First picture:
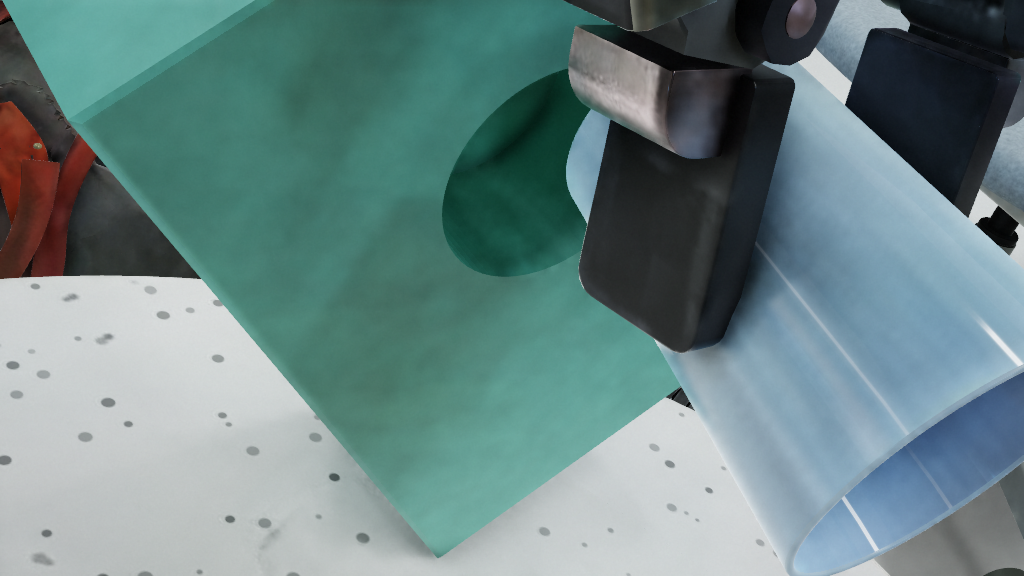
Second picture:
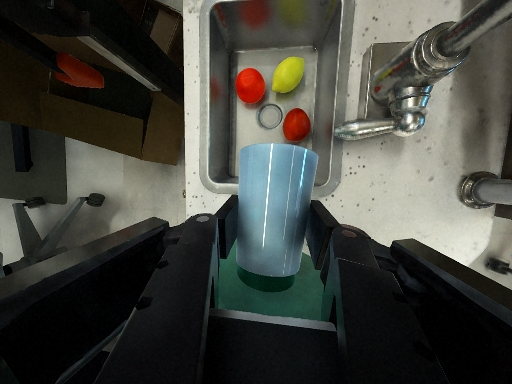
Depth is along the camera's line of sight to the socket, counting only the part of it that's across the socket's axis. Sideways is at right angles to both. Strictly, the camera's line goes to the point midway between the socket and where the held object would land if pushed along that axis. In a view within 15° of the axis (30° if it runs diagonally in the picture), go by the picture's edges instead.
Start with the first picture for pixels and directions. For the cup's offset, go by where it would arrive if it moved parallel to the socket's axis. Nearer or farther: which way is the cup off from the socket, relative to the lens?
Nearer

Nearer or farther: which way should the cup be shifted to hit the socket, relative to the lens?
Farther

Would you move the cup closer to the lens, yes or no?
No

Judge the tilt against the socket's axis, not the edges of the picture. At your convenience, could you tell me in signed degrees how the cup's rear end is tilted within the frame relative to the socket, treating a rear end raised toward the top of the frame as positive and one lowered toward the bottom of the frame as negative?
-7°

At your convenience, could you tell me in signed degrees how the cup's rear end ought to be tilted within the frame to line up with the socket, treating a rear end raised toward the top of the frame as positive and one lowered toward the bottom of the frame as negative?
+7°

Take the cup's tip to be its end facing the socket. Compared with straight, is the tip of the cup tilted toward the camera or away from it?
The tip is tilted 6° toward the camera.

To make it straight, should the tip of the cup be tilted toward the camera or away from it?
The tip should be tilted 6° away from the camera.

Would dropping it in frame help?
Yes

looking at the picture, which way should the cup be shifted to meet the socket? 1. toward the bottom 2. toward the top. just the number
1

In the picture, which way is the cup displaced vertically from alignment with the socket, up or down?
Up
